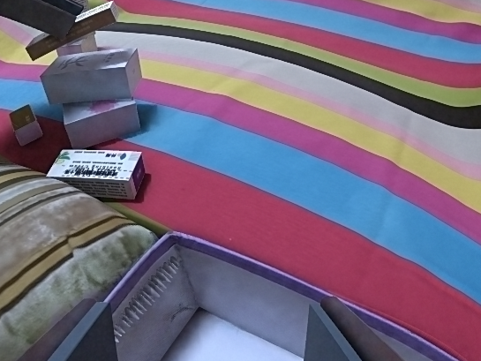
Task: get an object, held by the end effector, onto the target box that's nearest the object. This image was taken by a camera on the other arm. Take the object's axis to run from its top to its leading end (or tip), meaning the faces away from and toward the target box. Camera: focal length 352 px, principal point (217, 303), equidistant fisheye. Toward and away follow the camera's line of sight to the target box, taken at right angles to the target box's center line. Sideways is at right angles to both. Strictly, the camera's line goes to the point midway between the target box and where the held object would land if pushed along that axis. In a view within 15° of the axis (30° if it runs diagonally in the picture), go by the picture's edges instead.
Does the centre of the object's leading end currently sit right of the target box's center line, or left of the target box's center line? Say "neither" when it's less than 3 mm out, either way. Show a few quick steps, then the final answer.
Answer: Leading end at (75, 36), target box at (87, 60)
Gap along the axis ≈ 28.5 mm
Pushed straight on, it lands at (82, 63)
Its miss has a component of 5.9 px left
Scale that way ≈ 1.12 px/mm
Offset = 5.9 / 1.12 = 5.3 mm
Answer: left
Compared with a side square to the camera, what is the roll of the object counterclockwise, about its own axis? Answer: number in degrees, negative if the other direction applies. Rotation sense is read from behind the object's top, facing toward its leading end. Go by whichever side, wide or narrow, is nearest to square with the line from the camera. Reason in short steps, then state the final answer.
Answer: Across its leading end, its midline runs from (36, 55) to (118, 17)
Square to the camera, that would run from (35, 59) to (117, 15)
So it's rolled about 16° clockwise
Answer: -16
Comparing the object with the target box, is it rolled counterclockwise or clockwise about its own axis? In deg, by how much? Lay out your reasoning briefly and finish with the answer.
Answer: Across its leading end, its midline runs from (36, 55) to (118, 17)
Matched to the target box, that would run from (40, 51) to (116, 21)
So it's rolled about 14° counterclockwise
Answer: counterclockwise, 14°
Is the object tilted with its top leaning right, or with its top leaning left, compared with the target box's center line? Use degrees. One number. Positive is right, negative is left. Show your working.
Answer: Leading end at (75, 36)
10 mm back along its center line: (70, 27)
If it were straight, that would be at (73, 26)
The difference has a component of 2.5 px left
At about 1.2 px/mm, that's 2.5 / 1.2 = 2.1 mm
Its top leans asin(2.1 / 10) = 12° that way, so its leading end points right
Answer: -12
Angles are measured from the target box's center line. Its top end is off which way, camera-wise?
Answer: Away from the camera.
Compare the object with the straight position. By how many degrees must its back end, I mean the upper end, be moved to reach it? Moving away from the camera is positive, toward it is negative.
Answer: -6°
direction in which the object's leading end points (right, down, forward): [0.23, 0.43, 0.87]
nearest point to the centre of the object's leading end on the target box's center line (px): (81, 33)
